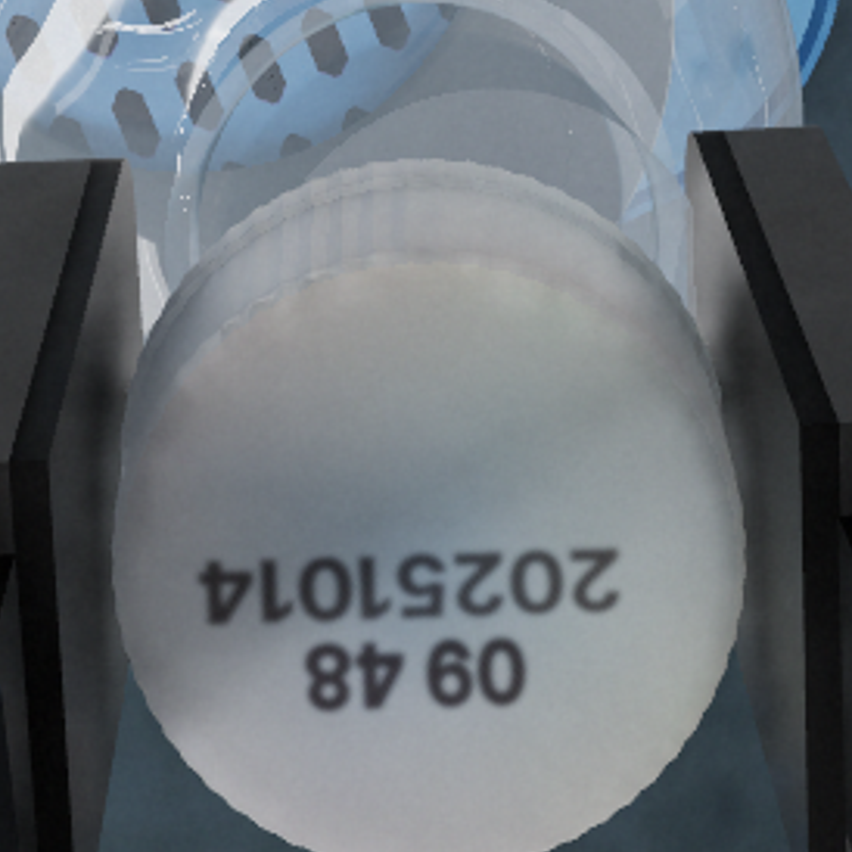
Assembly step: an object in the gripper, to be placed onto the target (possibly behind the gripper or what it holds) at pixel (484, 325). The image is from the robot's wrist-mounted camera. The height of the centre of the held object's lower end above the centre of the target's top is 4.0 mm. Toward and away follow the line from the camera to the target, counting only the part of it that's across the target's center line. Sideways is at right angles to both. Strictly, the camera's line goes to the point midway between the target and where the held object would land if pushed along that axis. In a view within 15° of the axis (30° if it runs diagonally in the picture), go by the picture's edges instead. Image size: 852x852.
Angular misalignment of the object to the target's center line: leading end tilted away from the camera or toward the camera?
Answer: Away

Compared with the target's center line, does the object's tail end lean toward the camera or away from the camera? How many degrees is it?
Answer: Toward, 6.3°

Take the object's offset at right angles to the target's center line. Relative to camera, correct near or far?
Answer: Near

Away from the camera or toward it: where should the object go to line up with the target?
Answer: Toward it

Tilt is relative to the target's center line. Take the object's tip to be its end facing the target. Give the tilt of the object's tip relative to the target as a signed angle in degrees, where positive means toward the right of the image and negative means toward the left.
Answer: +7.8°

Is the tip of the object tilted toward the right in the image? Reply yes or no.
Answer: yes
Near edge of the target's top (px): (369, 121)
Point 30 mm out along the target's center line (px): (632, 557)
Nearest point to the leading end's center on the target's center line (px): (501, 351)
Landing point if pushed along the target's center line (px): (410, 430)
